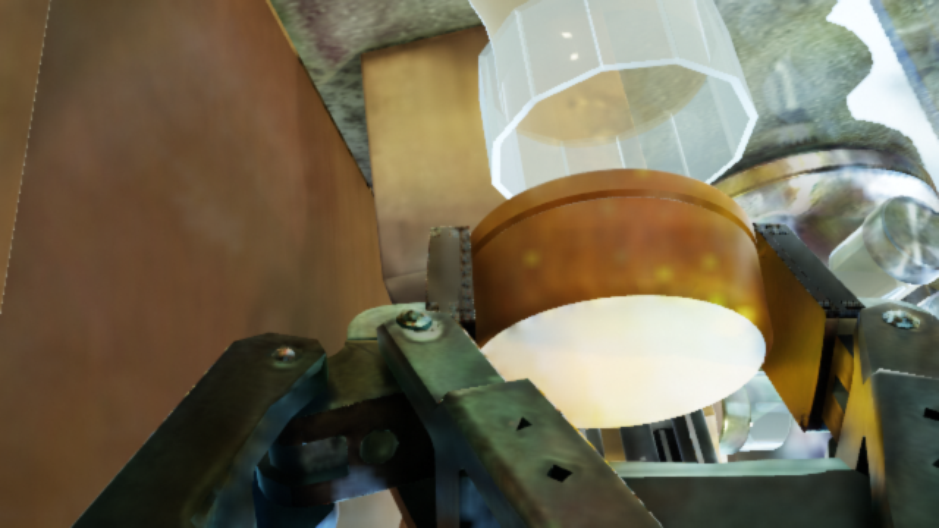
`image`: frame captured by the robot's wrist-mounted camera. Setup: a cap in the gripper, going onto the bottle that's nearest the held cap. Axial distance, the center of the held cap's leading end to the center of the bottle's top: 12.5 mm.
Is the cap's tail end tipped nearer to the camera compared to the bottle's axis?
yes

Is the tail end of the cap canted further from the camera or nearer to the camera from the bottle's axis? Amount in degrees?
6.4° nearer

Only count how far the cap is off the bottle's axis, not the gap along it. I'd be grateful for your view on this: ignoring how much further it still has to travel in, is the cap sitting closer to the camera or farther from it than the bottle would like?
farther

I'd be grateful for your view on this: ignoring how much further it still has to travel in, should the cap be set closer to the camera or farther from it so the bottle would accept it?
closer

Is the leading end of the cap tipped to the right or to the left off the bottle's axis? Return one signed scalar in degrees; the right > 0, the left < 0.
4.6

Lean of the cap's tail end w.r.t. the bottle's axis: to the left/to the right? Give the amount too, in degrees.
4.6° left
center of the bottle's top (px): (621, 152)
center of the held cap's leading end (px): (604, 257)
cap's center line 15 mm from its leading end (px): (613, 326)
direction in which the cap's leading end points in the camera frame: [-0.01, -0.82, 0.57]
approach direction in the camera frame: [-0.12, -0.86, 0.49]
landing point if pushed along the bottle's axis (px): (592, 202)
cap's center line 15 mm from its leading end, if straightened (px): (620, 329)
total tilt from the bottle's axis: 7.9°
